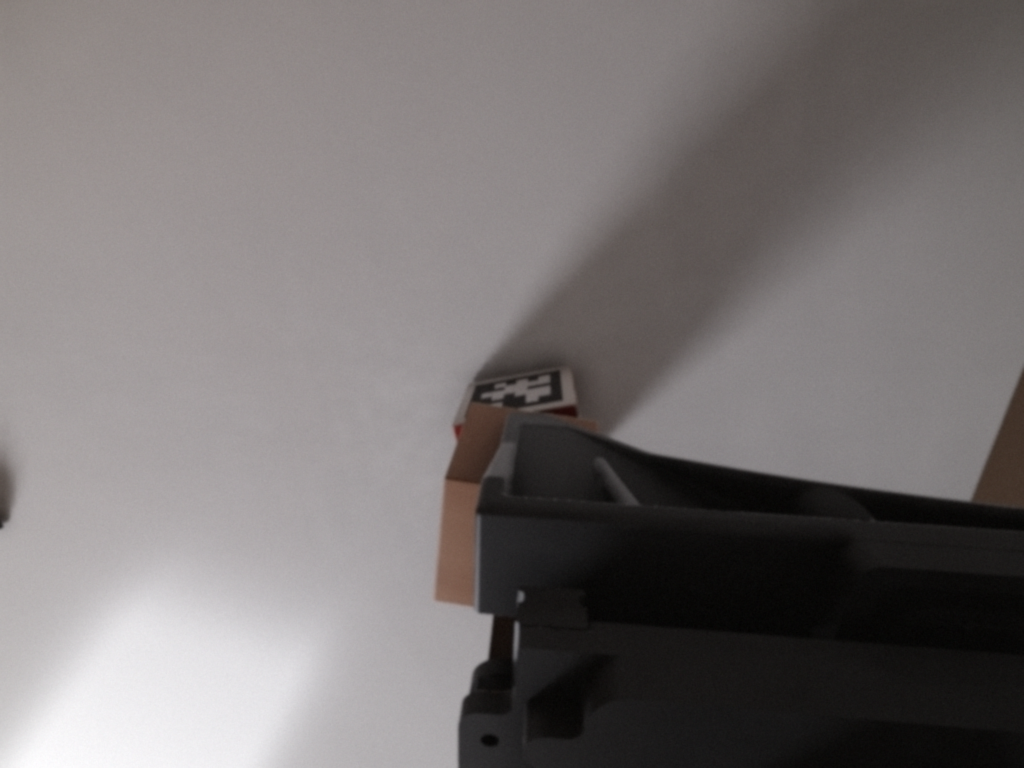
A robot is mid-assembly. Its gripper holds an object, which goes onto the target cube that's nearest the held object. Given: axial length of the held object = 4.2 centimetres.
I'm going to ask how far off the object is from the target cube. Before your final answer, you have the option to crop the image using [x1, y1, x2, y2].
[350, 310, 610, 570]
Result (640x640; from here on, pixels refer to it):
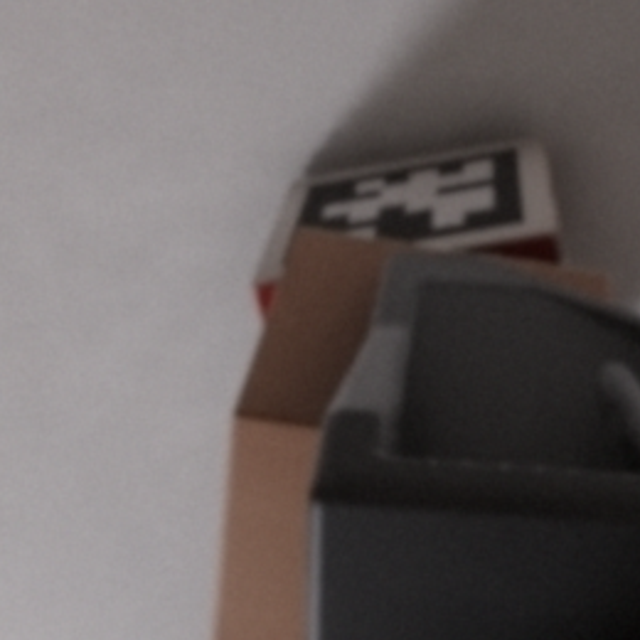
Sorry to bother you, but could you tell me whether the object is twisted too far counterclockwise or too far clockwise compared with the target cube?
Clockwise
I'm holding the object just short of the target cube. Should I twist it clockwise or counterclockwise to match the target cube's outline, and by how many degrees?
Counterclockwise, 20 degrees.
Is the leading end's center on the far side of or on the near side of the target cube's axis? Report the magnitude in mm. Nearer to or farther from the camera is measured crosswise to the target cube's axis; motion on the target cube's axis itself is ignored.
Near side, 3.8 mm
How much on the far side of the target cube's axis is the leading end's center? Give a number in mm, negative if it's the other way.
-3.8
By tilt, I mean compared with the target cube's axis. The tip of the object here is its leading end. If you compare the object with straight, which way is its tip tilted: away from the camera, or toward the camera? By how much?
Toward the camera, 4 degrees
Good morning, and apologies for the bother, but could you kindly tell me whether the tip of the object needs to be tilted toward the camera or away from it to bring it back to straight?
Away
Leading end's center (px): [434, 380]
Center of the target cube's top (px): [432, 397]
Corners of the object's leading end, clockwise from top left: [298, 222], [614, 270], [559, 525], [270, 480]
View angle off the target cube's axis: 28°
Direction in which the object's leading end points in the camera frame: [0.08, -0.39, 0.92]
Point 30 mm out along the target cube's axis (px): [424, 526]
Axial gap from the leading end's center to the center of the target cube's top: 2.6 mm
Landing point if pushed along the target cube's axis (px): [435, 371]
